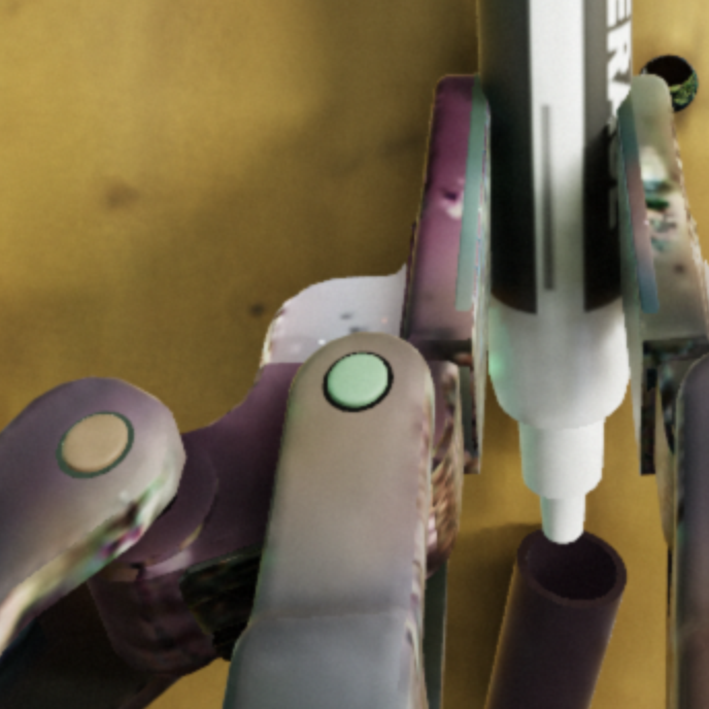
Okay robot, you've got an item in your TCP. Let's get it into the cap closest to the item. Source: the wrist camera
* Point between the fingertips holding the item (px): [561, 138]
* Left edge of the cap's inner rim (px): [527, 552]
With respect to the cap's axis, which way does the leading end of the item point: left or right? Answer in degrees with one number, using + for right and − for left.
12
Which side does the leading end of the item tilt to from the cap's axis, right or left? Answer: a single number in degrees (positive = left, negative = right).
-12
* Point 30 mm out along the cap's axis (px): [624, 354]
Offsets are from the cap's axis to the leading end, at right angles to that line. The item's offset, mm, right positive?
-2.2 mm
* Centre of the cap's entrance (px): [572, 565]
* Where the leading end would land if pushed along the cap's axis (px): [553, 568]
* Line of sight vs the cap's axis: 52 degrees
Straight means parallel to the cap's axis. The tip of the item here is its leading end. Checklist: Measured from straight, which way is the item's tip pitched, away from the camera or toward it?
The tip is pitched 6° away from the camera.
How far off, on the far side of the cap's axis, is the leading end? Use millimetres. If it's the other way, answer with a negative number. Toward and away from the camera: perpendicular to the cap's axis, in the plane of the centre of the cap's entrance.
-1.5
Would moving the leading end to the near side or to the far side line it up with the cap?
Far side
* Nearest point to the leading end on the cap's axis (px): [581, 525]
